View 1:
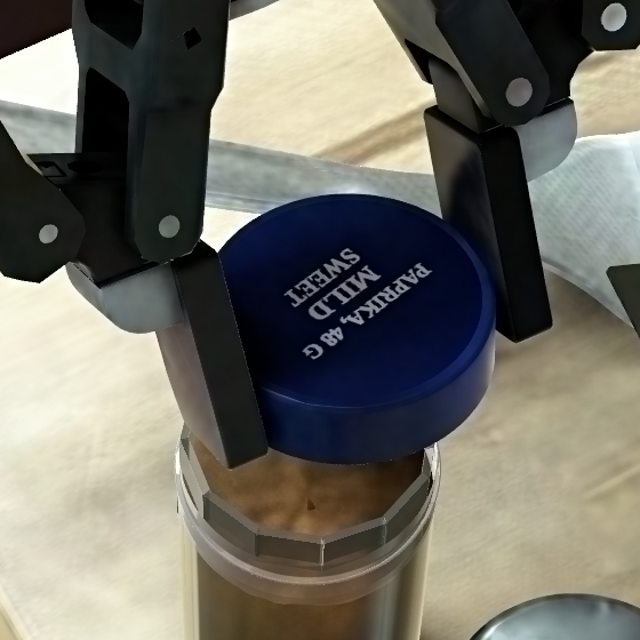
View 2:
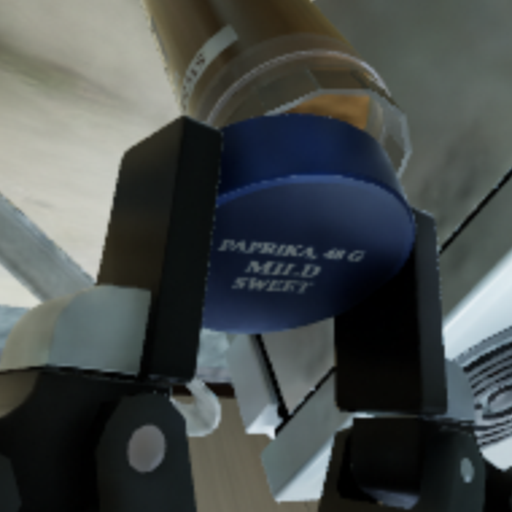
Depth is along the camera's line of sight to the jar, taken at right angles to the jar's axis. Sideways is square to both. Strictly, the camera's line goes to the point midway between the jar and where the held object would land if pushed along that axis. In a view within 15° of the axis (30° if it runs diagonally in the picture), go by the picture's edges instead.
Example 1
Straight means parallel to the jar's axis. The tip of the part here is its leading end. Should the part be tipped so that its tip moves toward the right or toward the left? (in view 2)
Its tip should move toward the left.
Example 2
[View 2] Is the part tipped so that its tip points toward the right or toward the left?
Its tip points toward the right.
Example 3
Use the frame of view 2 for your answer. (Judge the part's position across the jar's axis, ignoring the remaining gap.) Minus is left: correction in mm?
11.4 mm
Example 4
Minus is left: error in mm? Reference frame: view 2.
-11.4 mm
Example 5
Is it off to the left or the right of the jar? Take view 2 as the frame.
left
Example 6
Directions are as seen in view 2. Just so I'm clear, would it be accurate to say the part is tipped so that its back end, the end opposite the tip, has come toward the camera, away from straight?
No
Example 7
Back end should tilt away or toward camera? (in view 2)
toward
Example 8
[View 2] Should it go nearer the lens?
No
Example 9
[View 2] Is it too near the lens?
Yes
